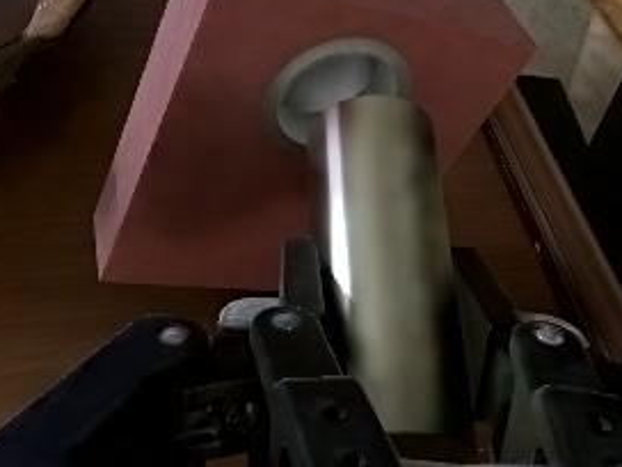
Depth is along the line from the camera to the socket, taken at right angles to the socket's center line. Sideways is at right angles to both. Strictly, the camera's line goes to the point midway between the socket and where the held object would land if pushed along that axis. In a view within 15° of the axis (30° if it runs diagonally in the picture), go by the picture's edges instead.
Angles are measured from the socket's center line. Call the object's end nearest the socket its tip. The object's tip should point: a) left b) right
a
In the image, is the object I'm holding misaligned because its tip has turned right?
Yes
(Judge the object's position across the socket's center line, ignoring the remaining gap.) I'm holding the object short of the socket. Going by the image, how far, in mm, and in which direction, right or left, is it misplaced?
4 mm, right
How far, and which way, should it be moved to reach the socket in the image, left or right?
4 mm left
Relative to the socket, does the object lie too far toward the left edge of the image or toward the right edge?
It lies too far toward the right edge.
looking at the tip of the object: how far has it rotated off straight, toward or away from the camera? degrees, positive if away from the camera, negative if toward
-3°
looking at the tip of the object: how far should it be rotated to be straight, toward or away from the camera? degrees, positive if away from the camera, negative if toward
+3°
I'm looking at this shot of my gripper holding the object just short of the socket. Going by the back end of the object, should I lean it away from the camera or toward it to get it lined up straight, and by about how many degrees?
Toward the camera, 3°
